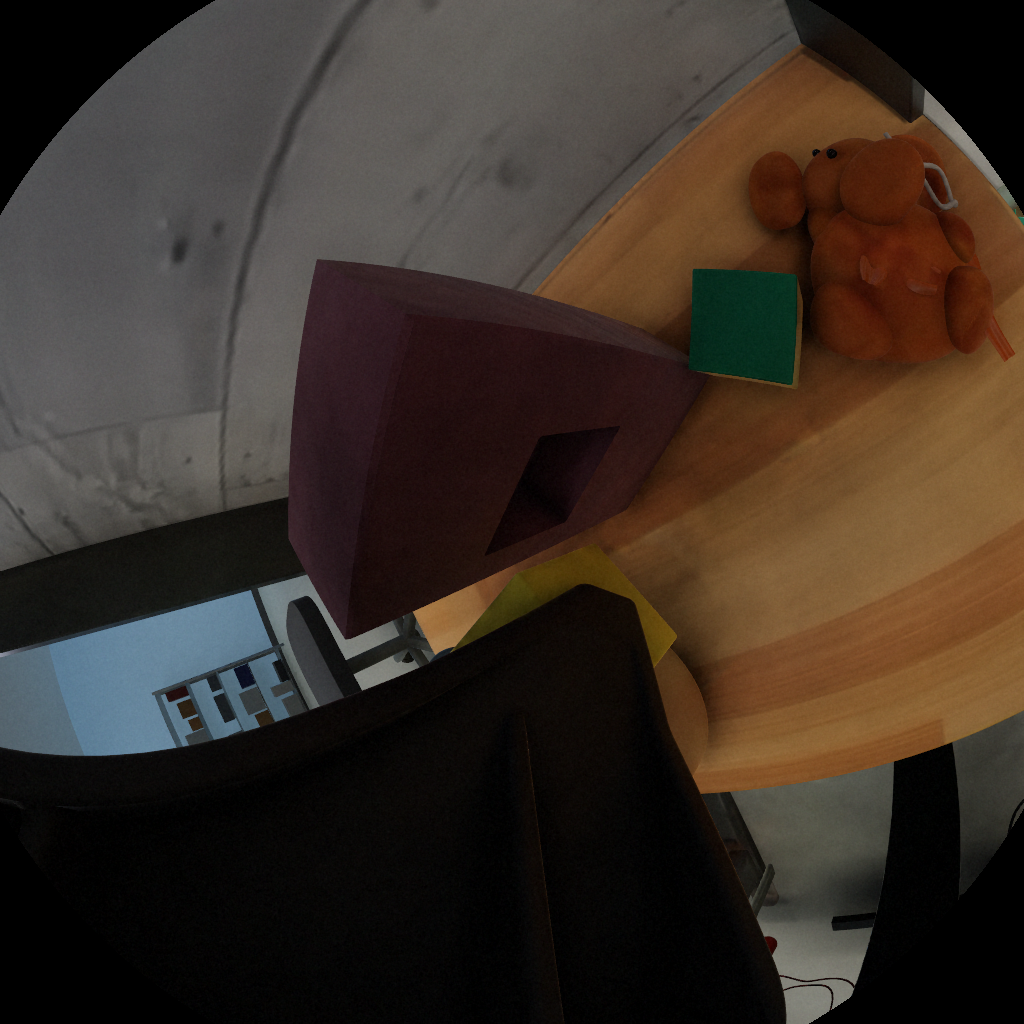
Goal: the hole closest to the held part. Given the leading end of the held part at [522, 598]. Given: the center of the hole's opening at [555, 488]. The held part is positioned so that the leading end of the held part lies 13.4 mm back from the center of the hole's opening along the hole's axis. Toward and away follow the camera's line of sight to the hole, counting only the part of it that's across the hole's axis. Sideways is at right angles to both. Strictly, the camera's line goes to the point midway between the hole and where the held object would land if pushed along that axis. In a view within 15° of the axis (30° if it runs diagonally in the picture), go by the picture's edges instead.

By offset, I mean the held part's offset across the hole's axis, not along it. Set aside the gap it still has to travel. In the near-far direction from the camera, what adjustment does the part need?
Move it farther from the camera.

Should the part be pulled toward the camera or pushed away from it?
pushed

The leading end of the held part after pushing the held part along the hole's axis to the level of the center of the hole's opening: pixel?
[483, 556]

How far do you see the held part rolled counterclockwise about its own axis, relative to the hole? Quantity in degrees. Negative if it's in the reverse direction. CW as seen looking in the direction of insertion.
-8

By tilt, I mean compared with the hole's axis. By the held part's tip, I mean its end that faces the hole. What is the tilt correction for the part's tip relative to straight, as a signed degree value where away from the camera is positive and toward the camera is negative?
+2°

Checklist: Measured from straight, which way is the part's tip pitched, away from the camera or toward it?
The tip is pitched 2° toward the camera.

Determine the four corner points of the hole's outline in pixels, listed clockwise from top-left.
[539, 436], [620, 425], [565, 521], [483, 556]

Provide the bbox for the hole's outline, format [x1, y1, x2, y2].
[483, 425, 620, 556]

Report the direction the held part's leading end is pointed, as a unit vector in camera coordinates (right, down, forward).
[-0.60, -0.70, 0.38]
